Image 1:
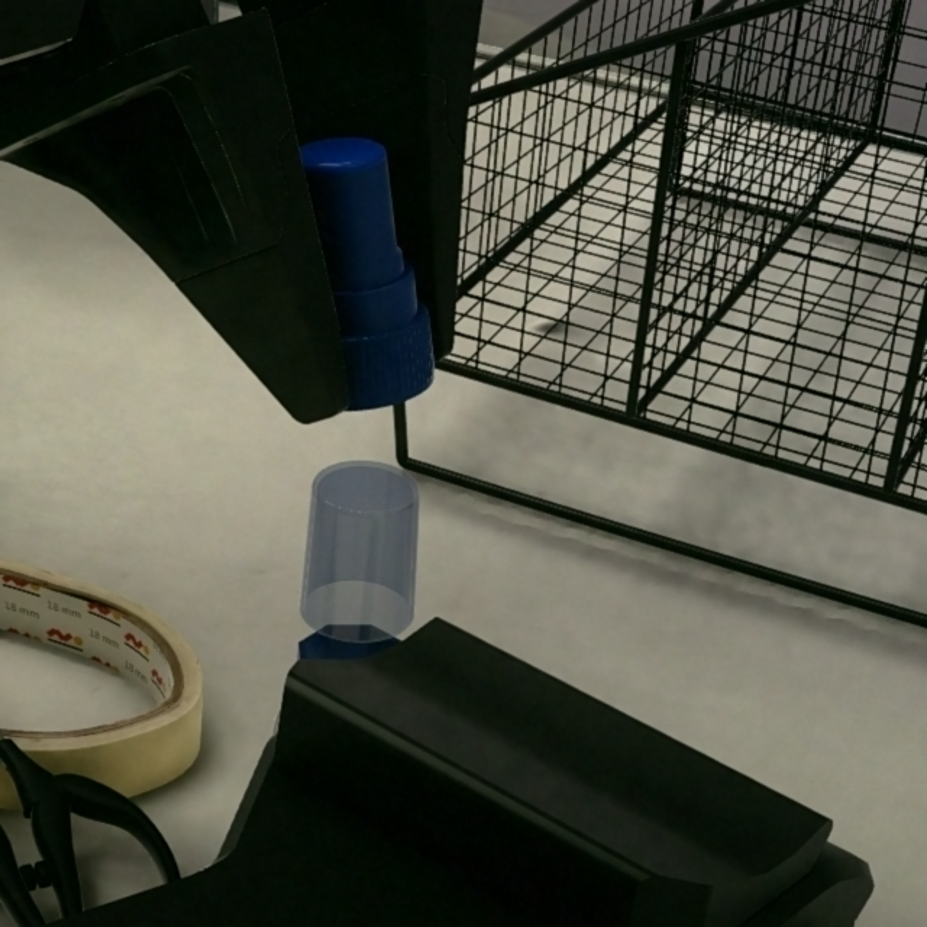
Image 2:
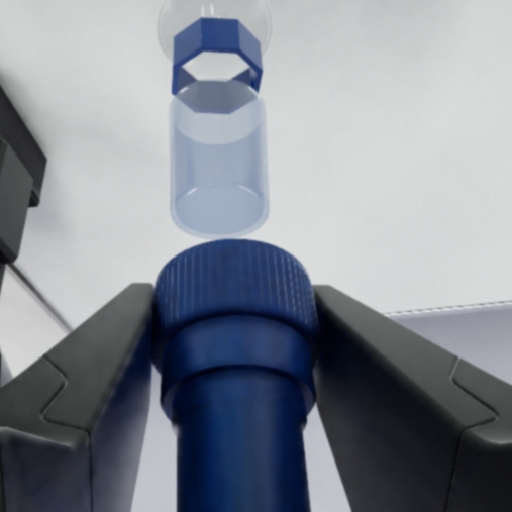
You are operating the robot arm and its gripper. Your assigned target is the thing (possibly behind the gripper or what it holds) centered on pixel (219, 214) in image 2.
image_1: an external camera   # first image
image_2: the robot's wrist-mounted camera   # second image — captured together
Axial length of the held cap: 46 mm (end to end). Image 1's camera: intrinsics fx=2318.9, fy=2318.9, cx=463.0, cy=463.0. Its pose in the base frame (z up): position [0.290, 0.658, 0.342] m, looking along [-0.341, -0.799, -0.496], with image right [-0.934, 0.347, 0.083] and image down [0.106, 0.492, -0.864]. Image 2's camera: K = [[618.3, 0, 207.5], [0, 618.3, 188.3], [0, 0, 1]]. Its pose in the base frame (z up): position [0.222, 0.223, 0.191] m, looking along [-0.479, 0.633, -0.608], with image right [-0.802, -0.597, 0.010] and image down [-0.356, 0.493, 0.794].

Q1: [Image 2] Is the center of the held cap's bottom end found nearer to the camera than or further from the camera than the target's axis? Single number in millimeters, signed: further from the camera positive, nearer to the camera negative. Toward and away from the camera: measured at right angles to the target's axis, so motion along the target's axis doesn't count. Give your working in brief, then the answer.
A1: Image 2: leading end at (232, 291), target at (219, 214)
Image 1: leading end at (359, 383), target at (365, 485)
Let g be the gap along the axis, d the offset away from image 2's camera, and s the offset to the right in image 2
s ≈ 1.9 mm
In image 2 it looks 13.8 mm out along the axis: 0.82 g + 0.57 d - 0.01 s = 13.8
In image 1 it looks 18.8 mm out along the axis: 0.86 g - 0.26 d + 0.44 s = 18.8
Solving: g = 19.7 mm, d = -4.0 mm
So: -4.0
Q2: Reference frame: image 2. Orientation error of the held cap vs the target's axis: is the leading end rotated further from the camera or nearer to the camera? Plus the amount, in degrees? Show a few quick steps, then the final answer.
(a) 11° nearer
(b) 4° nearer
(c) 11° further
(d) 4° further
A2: If it were straight, the held cap would be seen about 62° from end-on
It's seen about 51° from end-on
Its tail end leans 62 - 51 = 11° nearer to the camera, so its leading end points further from the camera
So: c
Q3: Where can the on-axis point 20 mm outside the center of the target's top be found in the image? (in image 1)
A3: (372, 392)
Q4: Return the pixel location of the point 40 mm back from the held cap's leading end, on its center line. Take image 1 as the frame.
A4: (339, 177)
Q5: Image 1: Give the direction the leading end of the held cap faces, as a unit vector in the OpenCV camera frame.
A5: [0.07, 0.91, 0.41]
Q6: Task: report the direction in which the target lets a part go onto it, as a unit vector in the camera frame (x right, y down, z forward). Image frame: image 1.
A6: [-0.08, 0.86, 0.50]
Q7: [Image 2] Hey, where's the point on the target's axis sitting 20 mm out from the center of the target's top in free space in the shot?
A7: (222, 304)
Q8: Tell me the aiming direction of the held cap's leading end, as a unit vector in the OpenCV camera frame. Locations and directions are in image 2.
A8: [-0.01, -0.67, 0.74]
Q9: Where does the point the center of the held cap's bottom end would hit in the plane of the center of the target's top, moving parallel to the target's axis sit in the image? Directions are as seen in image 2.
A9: (228, 202)
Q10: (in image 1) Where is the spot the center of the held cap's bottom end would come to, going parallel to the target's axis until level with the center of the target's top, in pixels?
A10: (353, 474)
